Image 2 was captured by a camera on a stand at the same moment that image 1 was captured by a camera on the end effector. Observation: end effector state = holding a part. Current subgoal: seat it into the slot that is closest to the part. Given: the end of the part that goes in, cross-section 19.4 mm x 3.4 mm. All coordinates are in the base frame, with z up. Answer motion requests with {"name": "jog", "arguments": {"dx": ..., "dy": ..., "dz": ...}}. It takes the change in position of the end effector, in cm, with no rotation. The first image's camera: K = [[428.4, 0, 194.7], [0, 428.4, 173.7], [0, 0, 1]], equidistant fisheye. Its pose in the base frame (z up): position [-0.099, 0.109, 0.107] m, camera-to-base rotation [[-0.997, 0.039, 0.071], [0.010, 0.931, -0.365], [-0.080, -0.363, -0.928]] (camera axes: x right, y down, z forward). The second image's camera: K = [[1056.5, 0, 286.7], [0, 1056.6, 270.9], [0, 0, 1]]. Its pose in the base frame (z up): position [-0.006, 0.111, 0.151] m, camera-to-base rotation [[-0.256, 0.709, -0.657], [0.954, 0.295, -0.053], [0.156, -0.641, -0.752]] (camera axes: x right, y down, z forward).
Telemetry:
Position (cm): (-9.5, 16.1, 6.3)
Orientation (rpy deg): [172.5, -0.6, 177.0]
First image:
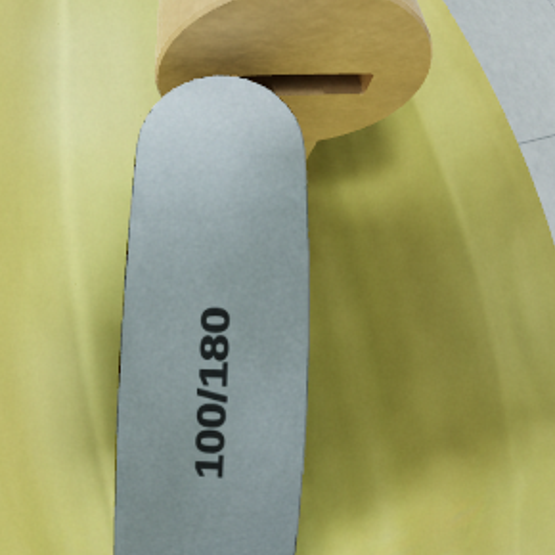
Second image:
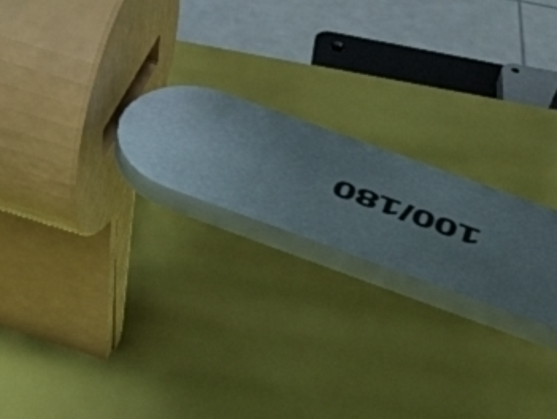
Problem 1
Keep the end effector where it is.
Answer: {"name": "jog", "arguments": {"dx": 0.0, "dy": 0.0, "dz": 0.0}}
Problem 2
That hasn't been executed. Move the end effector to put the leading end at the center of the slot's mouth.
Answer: {"name": "jog", "arguments": {"dx": -1.1, "dy": -0.2, "dz": -0.5}}
